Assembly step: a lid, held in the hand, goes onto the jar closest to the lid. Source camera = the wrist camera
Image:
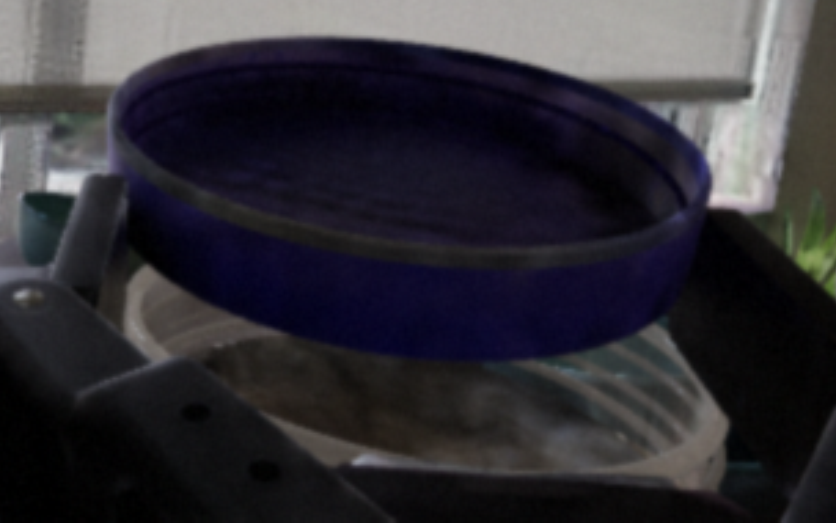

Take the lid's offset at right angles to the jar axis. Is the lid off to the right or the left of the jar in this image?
The left
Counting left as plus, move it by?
-6.5 mm
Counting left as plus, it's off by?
6.5 mm
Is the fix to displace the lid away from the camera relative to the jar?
No
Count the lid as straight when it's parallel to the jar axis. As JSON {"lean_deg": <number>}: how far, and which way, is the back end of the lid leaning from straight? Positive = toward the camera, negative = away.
{"lean_deg": 9}
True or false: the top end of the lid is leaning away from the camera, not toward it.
False
